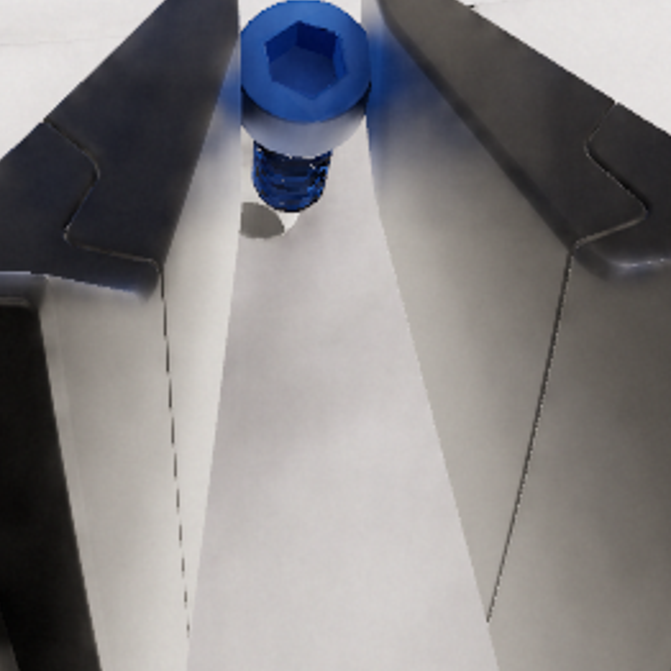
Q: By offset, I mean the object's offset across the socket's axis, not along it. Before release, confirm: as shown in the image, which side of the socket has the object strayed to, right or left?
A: Right
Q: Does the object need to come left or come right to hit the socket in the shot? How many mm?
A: Left, 2.3 mm
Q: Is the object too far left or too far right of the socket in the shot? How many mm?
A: Right, 2.3 mm
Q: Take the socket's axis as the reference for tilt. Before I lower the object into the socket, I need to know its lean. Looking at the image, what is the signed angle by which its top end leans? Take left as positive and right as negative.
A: 4.0°
